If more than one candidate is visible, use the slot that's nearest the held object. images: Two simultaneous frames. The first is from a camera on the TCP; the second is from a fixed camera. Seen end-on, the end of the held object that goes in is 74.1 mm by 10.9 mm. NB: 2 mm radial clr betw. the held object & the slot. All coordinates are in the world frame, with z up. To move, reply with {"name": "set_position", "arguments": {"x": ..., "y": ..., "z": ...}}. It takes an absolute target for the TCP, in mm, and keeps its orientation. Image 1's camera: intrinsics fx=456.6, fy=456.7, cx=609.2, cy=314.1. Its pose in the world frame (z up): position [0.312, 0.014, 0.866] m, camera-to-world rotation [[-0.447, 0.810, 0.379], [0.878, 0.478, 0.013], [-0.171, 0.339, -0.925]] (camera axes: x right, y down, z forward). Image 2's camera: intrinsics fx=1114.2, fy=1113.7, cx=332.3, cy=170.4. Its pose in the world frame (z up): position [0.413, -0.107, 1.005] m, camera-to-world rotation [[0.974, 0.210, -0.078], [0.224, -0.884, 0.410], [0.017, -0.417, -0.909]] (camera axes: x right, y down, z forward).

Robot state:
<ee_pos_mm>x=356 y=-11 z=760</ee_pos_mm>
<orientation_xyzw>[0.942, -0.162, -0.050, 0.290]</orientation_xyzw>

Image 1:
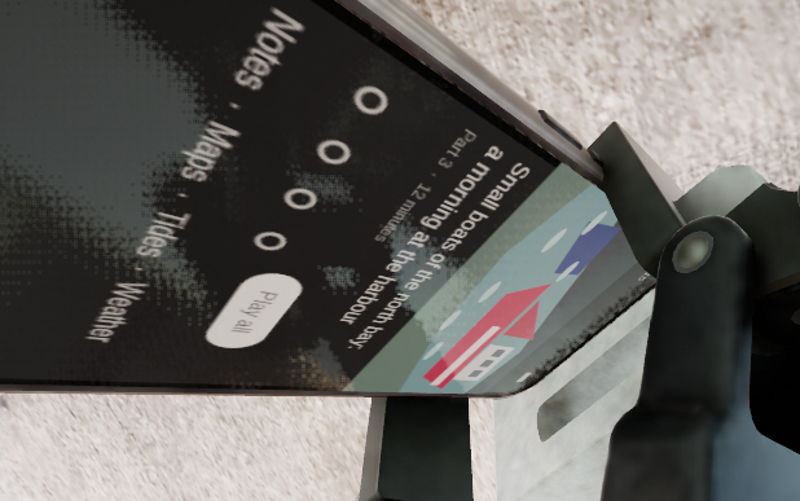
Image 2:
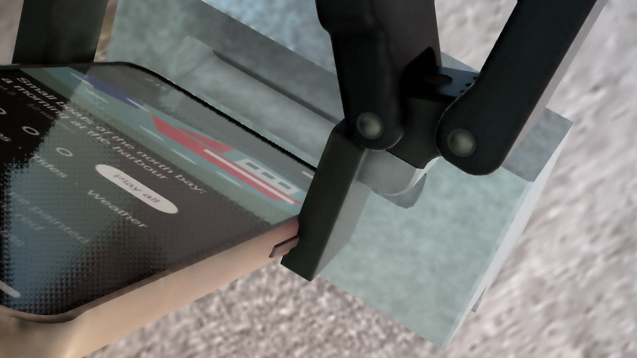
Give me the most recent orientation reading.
[0.942, -0.162, -0.050, 0.290]
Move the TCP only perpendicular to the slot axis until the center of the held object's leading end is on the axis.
{"name": "set_position", "arguments": {"x": 364, "y": -12, "z": 762}}
